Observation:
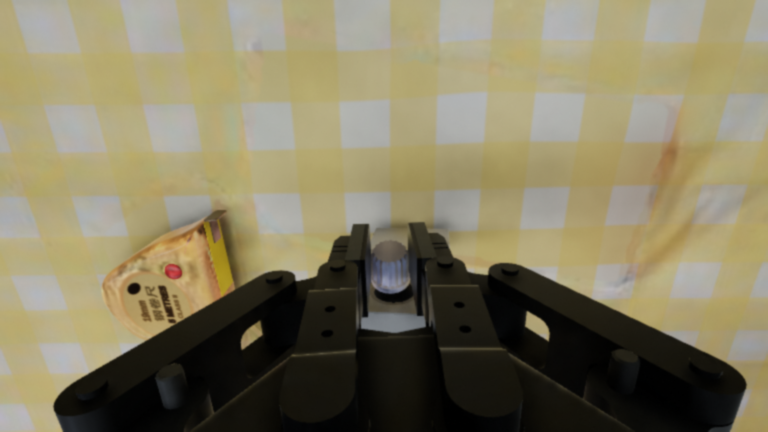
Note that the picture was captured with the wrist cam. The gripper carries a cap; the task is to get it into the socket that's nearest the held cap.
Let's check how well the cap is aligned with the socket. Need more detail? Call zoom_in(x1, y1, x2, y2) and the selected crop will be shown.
zoom_in(320, 210, 430, 320)
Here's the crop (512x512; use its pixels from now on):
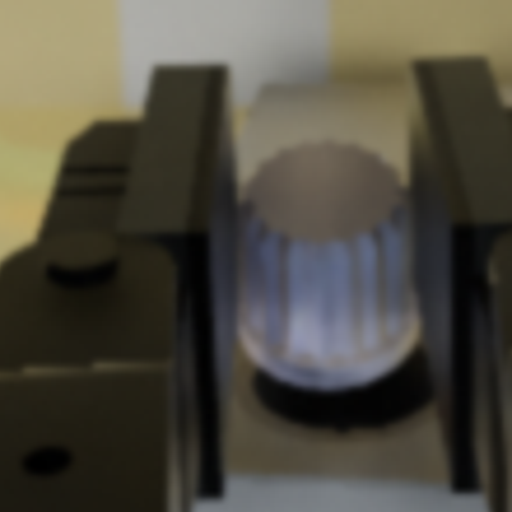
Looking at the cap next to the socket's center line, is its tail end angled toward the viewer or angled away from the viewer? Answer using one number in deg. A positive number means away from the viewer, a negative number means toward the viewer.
-17
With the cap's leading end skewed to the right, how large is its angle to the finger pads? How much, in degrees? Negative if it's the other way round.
0
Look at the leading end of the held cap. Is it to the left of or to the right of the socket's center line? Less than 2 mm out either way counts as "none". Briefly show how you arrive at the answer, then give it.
Leading end at [328, 319], socket at [347, 378]
Gap along the axis ≈ 6.5 mm
Pushed straight in, it lands at [331, 379]
Its miss has a component of 15.8 px to the left
Scale that way ≈ 10.52 px/mm
Offset = 15.8 / 10.52 = 1.5 mm
Final answer: none
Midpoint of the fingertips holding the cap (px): [324, 192]
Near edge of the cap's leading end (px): [331, 388]
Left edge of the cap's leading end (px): [238, 322]
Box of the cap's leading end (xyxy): [238, 255, 419, 388]
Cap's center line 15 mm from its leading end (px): [324, 201]
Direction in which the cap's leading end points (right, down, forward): [0.03, 0.80, 0.60]
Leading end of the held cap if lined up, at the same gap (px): [344, 318]
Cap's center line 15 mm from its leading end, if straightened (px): [323, 173]
